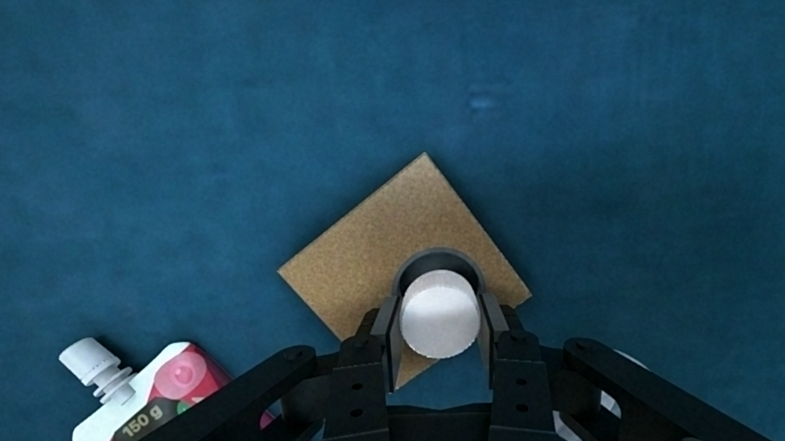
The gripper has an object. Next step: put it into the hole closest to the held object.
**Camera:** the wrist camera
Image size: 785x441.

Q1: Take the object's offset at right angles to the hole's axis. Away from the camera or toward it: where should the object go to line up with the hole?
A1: Toward it
